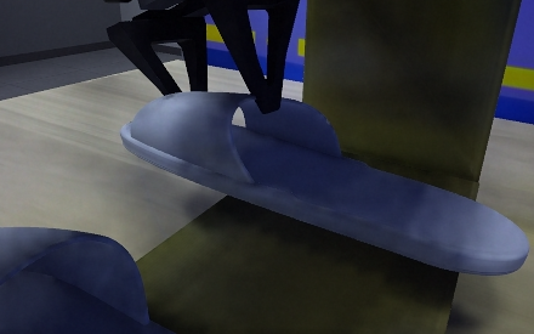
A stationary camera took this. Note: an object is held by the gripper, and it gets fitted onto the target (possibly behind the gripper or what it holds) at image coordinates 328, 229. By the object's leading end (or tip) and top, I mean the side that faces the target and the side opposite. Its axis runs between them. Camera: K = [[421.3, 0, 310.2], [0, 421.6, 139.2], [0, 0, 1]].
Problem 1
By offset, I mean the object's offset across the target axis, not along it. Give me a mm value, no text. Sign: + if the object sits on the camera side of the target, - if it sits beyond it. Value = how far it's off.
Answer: -20.2

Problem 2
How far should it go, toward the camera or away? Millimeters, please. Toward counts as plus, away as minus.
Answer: +20.2 mm

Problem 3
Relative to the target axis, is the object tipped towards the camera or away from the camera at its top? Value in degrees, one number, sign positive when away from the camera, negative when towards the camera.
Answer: +9

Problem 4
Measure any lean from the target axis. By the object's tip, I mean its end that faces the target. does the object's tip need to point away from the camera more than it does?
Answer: yes

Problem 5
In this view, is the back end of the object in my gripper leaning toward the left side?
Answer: No

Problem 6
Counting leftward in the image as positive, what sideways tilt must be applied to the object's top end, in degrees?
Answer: 6°

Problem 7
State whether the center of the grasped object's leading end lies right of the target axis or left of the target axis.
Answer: Left

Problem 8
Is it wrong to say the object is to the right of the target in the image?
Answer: Yes

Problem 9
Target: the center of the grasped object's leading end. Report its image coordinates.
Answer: [297, 183]

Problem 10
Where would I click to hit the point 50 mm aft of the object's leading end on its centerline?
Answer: [310, 104]

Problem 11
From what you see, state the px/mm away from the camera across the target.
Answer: 1.0

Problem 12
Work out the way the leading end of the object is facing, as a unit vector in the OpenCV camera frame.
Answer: [-0.16, 0.96, 0.23]

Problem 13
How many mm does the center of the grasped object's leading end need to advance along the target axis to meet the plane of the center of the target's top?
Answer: 18.7 mm

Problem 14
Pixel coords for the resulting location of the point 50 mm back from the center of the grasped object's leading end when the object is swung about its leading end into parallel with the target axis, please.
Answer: [300, 107]

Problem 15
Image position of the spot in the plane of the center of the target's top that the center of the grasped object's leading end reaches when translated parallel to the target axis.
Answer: [296, 209]
